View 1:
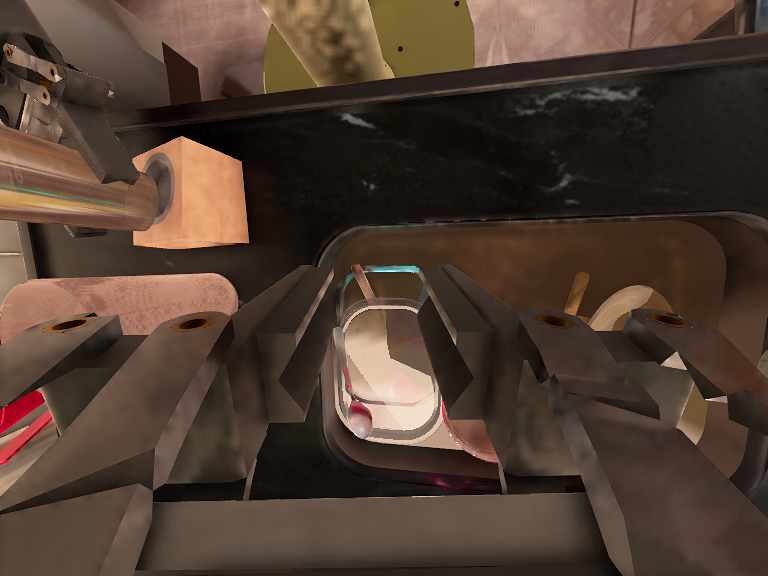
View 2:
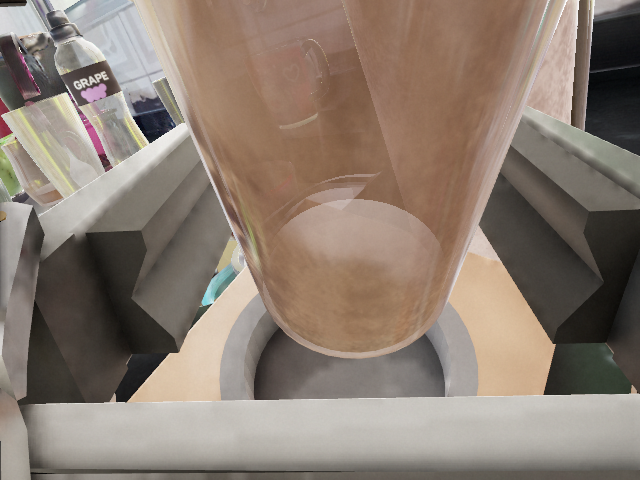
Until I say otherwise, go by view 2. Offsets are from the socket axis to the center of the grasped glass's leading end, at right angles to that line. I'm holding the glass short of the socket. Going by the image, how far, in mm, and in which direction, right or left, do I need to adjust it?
4 mm, left
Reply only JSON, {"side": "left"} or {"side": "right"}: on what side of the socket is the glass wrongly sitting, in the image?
{"side": "right"}
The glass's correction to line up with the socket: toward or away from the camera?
Toward
